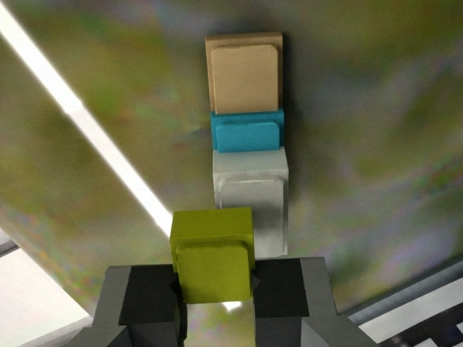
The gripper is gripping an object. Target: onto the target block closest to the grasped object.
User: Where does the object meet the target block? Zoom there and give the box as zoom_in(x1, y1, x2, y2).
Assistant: zoom_in(110, 107, 350, 347)
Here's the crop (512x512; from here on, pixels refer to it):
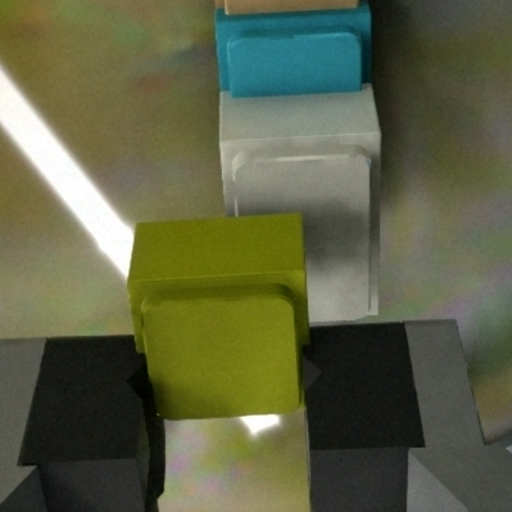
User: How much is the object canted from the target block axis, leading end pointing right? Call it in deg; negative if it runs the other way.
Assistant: 0.4
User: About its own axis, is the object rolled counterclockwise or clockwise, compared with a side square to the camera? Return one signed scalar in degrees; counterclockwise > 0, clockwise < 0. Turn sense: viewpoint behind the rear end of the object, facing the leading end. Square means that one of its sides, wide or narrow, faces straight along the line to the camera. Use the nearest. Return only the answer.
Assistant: 6.0
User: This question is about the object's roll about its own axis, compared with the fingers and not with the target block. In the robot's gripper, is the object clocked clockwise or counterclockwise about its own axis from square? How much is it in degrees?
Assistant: counterclockwise, 0.8 deg
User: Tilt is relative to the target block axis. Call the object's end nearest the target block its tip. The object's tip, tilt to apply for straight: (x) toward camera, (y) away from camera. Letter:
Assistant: x
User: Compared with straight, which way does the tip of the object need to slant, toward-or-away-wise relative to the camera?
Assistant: Toward the camera
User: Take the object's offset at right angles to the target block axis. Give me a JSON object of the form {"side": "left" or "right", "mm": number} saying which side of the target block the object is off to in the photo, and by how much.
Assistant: {"side": "left", "mm": 8.1}
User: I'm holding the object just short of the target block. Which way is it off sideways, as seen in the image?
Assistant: Left.
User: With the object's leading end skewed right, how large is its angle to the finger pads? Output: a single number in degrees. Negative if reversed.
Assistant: 0.0
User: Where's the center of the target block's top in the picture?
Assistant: [304, 245]
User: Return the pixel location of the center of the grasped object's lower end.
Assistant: [225, 285]
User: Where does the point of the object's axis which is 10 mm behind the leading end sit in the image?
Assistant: [223, 350]
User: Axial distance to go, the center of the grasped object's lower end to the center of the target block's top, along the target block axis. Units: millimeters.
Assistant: 5.5 mm
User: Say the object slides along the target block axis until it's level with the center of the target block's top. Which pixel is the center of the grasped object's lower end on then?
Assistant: [225, 249]
